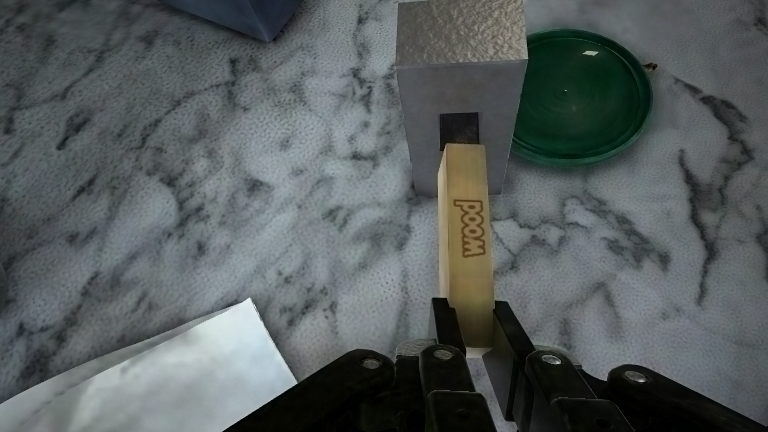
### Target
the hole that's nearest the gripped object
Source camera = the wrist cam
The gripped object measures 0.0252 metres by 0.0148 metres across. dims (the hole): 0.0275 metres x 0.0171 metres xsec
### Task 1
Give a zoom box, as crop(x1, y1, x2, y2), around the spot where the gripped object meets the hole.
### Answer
crop(240, 22, 650, 432)
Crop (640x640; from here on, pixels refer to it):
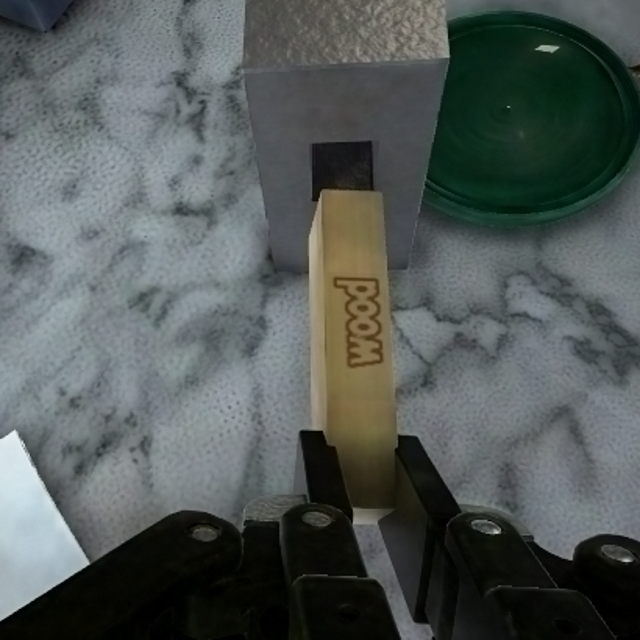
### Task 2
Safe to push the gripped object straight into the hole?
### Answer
No. Twist the gripped object 9 deg counterclockwise, as seen from its rear end. Then slide it straight in.
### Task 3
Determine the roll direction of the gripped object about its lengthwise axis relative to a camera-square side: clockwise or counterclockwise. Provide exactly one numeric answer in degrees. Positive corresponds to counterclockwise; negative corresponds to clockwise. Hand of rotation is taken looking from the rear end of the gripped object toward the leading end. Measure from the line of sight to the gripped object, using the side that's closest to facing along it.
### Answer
-11
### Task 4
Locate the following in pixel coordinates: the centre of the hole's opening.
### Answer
[343, 173]
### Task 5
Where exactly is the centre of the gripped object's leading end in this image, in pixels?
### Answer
[343, 215]
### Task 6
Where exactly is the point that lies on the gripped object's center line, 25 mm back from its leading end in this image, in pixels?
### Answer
[346, 305]
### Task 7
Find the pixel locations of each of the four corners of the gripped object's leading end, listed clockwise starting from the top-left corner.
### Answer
[321, 188], [382, 190], [362, 239], [308, 237]
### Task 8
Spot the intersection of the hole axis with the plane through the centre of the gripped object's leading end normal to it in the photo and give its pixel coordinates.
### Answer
[344, 214]
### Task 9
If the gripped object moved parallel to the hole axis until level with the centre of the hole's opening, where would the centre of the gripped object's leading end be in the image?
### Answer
[342, 174]
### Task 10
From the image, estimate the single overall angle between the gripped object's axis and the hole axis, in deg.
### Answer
1
